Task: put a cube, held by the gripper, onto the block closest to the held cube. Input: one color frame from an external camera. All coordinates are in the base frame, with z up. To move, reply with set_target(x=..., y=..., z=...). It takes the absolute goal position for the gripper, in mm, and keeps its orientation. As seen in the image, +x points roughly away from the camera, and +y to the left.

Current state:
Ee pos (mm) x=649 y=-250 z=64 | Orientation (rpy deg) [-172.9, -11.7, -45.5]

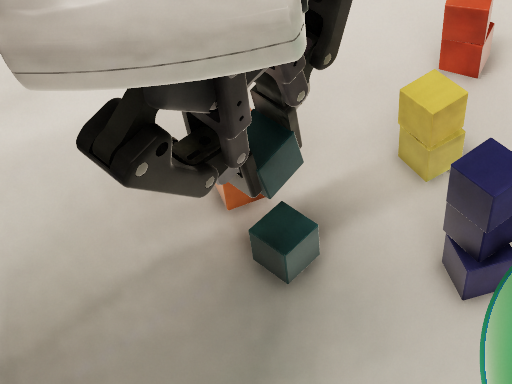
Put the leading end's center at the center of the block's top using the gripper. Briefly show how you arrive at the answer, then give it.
Now at x=649 y=-250 z=64
Move by x=-9 y=-4 z=-34
x: 649 - 9 = 640
y: -250 - 4 = -254
z: 64 - 34 = 30
Answer: set_target(x=640, y=-254, z=30)
